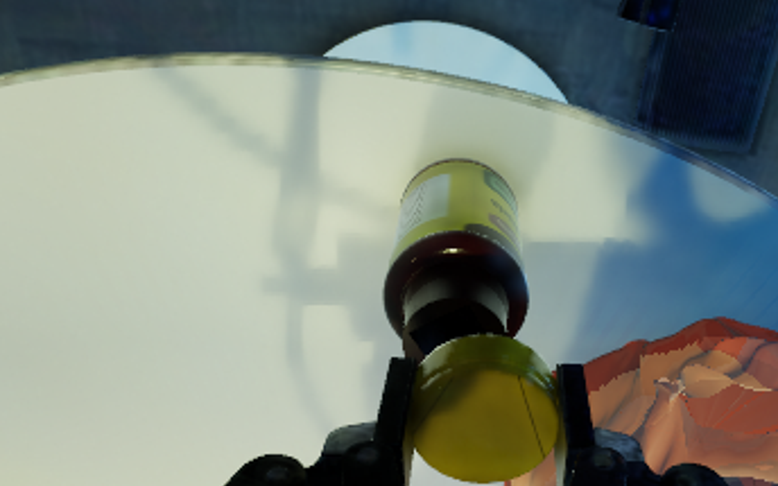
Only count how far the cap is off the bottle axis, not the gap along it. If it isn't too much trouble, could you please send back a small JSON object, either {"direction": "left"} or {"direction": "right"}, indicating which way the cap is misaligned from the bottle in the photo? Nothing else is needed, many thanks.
{"direction": "right"}
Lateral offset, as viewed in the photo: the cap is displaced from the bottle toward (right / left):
Right
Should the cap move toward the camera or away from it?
away
